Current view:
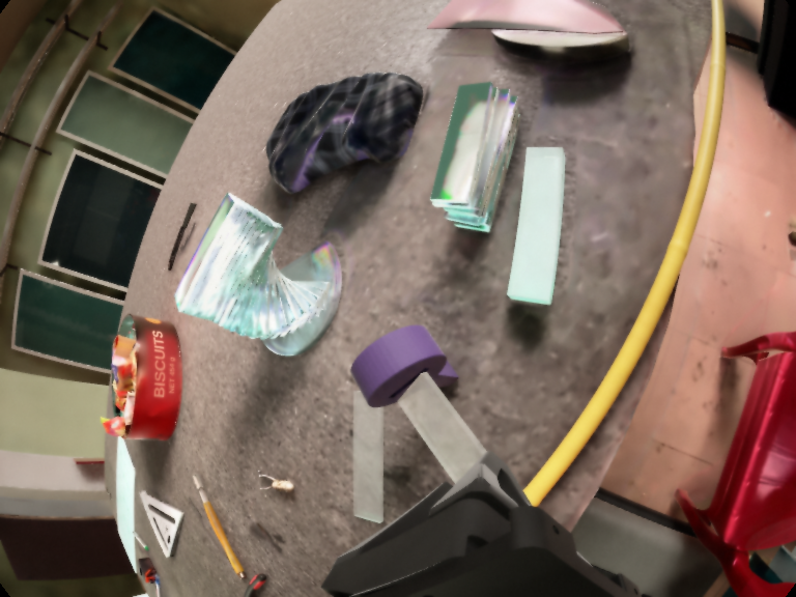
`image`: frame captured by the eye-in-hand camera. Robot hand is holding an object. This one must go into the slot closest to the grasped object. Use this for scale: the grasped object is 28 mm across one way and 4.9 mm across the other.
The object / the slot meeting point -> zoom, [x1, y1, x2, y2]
[360, 350, 520, 510]
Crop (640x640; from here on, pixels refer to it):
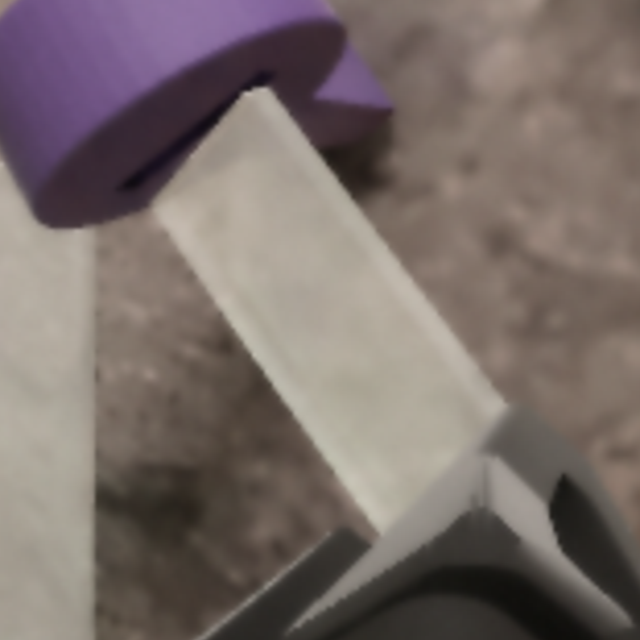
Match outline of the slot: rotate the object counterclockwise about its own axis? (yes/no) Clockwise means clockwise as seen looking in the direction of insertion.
no
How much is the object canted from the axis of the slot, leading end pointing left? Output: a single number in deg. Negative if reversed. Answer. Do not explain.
3
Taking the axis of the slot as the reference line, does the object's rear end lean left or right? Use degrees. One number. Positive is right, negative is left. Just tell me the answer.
3
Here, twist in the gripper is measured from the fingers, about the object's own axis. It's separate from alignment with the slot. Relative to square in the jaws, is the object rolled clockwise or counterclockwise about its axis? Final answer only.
counterclockwise
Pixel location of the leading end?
(205,147)
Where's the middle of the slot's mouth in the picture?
(195,132)
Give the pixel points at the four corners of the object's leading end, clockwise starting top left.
(244,90), (267,83), (170,197), (147,205)
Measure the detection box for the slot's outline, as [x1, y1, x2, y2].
[113, 70, 280, 190]
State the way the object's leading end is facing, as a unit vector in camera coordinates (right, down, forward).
[-0.53, -0.68, 0.50]
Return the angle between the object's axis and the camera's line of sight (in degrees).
73°
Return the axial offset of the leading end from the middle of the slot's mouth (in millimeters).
2.5 mm
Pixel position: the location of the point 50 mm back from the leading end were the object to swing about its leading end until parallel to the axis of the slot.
(395,446)
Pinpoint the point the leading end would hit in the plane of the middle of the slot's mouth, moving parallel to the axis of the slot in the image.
(196,132)
